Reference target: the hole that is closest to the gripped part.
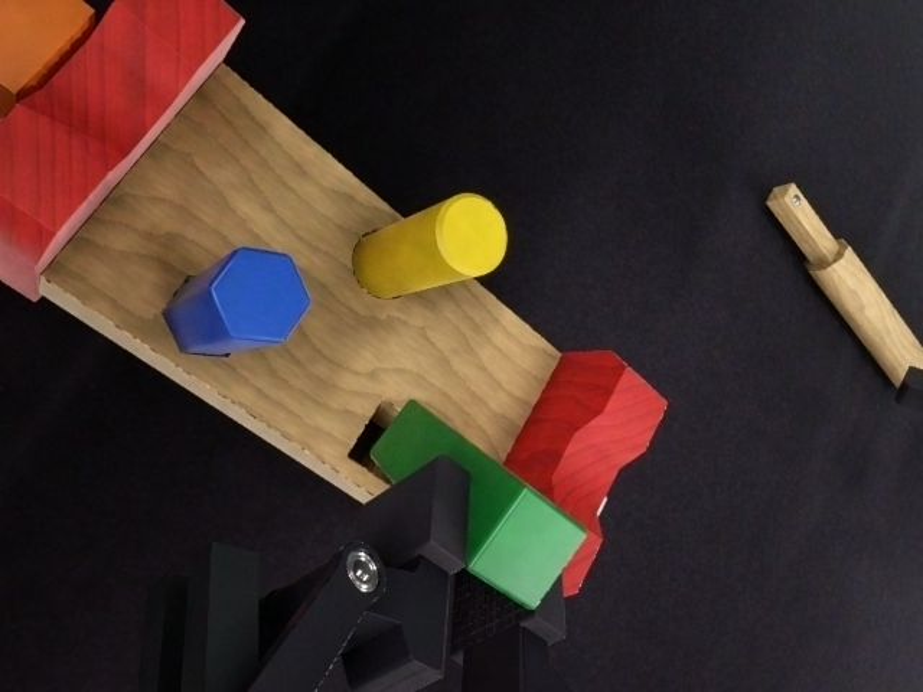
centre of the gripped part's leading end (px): (414, 443)
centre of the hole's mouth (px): (391, 444)
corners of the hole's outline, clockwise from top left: (383, 398), (432, 434), (399, 491), (347, 456)
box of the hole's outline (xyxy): [347, 398, 432, 491]
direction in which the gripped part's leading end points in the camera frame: [-0.38, -0.18, 0.91]
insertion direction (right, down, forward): [-0.49, 0.04, 0.87]
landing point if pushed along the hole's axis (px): (384, 438)
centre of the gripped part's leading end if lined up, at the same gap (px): (421, 450)
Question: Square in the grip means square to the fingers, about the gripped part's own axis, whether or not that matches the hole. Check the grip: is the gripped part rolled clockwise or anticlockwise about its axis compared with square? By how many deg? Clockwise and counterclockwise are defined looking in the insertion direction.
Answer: 2 degrees anticlockwise
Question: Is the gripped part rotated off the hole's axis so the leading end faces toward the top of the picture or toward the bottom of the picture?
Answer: up
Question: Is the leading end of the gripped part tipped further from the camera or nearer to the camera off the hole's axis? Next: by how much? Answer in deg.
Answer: 4 degrees further
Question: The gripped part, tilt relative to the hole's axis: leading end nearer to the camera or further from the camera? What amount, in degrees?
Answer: 4 degrees further
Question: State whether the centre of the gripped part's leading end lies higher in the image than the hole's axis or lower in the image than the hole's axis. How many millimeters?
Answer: 1.2 mm higher
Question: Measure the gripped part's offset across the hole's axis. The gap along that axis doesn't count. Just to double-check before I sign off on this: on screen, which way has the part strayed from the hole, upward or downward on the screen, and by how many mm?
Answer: Upward, 1.2 mm
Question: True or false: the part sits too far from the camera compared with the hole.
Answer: False
